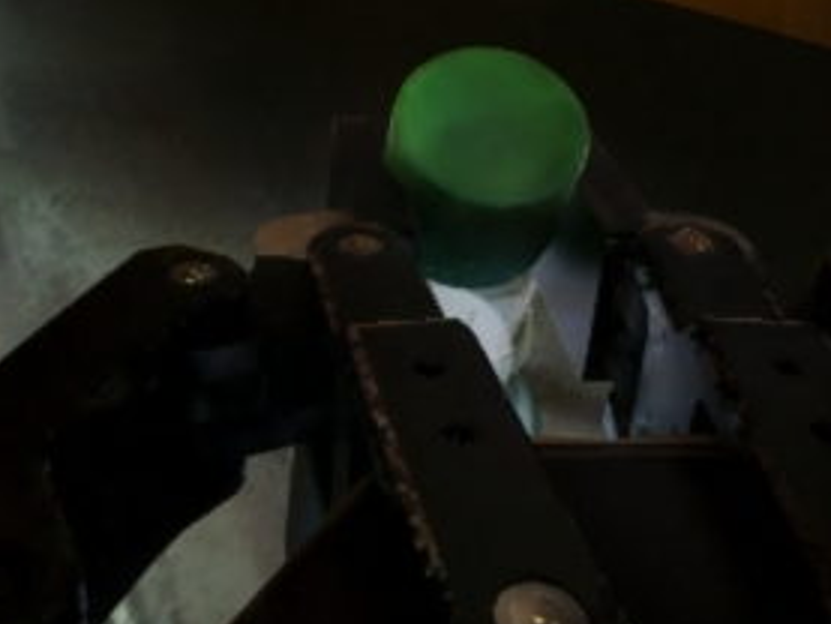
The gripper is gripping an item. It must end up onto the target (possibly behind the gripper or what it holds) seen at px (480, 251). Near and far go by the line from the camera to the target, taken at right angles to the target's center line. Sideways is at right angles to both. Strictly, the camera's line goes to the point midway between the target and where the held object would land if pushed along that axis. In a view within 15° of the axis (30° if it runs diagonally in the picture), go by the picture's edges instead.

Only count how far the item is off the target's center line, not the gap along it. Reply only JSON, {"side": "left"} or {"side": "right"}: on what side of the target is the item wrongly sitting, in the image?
{"side": "left"}
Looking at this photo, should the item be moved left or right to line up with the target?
It should be moved right.
